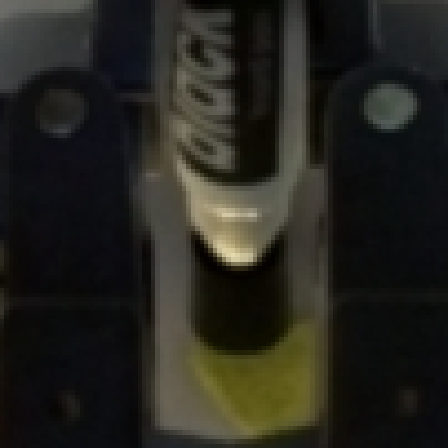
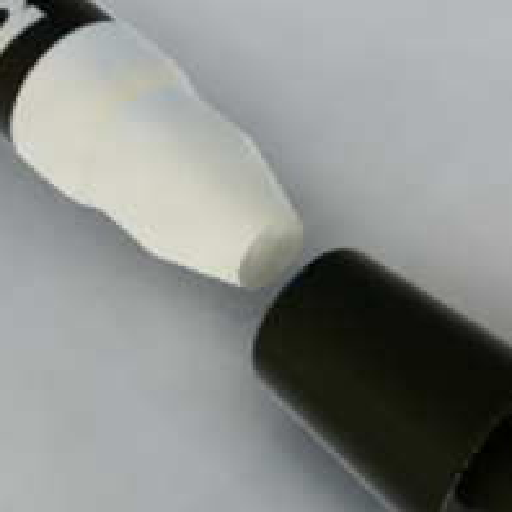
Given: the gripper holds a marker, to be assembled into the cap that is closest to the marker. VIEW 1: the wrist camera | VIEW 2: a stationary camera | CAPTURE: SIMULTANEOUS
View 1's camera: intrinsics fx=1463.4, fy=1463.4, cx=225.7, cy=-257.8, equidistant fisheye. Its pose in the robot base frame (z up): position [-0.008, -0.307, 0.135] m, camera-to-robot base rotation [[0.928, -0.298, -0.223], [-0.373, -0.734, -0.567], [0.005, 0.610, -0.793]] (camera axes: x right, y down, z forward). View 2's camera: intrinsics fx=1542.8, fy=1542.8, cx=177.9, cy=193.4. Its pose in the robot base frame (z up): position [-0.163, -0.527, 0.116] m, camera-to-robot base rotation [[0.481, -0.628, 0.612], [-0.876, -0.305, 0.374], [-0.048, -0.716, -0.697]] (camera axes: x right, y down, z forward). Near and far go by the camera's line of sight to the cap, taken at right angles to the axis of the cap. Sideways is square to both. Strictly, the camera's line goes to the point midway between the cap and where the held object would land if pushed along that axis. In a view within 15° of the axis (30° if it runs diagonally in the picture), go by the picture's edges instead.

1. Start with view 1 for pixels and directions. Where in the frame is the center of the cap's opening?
(238,238)
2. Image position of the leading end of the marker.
(239,240)
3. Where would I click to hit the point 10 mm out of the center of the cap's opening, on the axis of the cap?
(236,202)
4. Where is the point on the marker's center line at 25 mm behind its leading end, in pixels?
(238,148)
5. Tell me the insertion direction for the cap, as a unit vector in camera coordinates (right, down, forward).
[0.03, 0.79, 0.61]
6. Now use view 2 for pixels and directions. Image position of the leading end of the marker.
(271,253)
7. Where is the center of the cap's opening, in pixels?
(312,318)
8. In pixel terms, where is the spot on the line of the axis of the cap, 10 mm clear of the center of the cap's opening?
(238,260)
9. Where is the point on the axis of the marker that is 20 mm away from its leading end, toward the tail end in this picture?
(133,140)
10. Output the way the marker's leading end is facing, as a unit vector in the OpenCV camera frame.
[0.64, 0.54, -0.54]
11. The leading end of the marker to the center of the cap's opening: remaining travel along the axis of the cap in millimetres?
5.7 mm
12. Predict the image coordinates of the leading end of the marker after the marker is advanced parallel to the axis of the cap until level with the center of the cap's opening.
(315,286)
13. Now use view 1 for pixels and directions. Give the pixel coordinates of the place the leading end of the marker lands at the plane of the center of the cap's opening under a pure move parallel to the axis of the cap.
(240,260)
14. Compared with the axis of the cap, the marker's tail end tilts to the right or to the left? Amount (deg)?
1 deg right
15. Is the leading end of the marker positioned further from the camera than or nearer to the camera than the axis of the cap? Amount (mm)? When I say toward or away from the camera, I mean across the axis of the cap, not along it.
4.1 mm nearer
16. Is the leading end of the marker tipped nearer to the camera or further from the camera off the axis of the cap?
further
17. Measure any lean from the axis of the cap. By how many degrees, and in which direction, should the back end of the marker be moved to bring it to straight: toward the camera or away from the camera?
2°, away from the camera
